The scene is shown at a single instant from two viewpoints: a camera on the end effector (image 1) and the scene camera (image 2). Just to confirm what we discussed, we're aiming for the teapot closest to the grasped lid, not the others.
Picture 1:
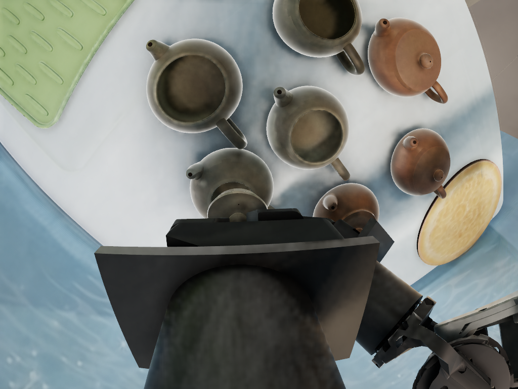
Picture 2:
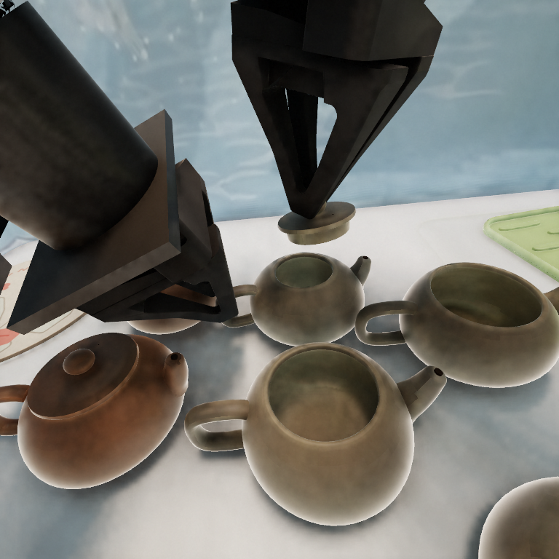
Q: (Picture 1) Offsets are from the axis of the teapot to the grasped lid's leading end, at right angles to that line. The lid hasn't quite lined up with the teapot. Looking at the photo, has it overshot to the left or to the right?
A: It has overshot to the right.
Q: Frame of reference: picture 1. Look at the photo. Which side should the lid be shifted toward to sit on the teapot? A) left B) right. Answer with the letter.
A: A
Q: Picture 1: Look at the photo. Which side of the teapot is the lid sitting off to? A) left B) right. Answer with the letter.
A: B
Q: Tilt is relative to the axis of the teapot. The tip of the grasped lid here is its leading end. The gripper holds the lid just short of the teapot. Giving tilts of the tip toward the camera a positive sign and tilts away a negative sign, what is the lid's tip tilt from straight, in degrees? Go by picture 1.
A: +10°
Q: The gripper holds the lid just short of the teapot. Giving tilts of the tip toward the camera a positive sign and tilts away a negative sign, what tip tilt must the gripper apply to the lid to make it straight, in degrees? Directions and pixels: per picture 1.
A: -10°
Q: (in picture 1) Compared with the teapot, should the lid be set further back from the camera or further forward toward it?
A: Further back
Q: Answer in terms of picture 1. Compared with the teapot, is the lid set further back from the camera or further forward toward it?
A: Further forward
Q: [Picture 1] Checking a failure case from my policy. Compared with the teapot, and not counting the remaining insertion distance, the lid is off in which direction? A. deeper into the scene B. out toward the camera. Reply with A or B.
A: B
